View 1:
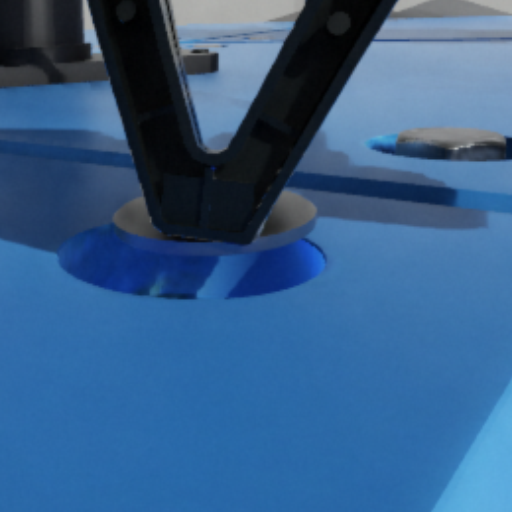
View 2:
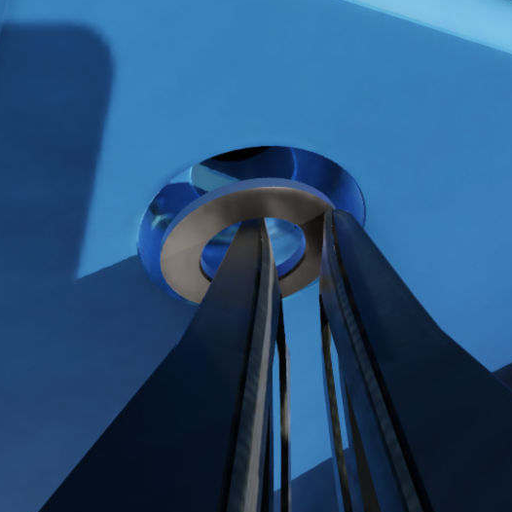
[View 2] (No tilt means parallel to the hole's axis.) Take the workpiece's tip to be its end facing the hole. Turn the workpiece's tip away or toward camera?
away

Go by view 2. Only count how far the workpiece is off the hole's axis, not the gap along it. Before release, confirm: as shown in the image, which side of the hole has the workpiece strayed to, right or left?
Left

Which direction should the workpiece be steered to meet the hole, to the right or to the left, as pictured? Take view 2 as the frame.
It should be steered to the right.

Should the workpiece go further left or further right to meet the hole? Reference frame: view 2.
right

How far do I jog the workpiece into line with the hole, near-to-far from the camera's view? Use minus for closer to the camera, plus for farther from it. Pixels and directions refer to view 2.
+3.7 mm
